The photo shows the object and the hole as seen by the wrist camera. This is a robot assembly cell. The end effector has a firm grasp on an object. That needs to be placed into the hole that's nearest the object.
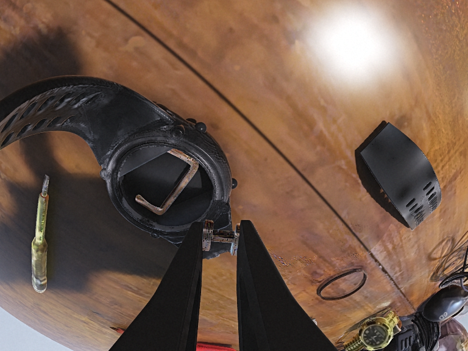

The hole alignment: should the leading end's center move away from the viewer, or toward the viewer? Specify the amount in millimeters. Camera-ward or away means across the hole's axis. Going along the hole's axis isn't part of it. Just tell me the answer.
Toward, 8.0 mm
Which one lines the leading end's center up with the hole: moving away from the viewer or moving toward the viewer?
Toward
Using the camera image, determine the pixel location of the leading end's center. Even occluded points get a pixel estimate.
(222, 234)
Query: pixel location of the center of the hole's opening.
(162, 193)
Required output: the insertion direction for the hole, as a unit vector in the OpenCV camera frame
[-0.03, -0.52, 0.86]
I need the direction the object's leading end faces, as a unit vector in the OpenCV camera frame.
[-0.03, -0.52, 0.85]
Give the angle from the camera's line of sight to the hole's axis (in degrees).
38°
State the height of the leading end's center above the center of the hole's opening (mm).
7.4 mm
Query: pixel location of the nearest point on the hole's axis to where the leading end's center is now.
(158, 206)
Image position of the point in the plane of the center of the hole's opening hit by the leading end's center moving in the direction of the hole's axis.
(222, 220)
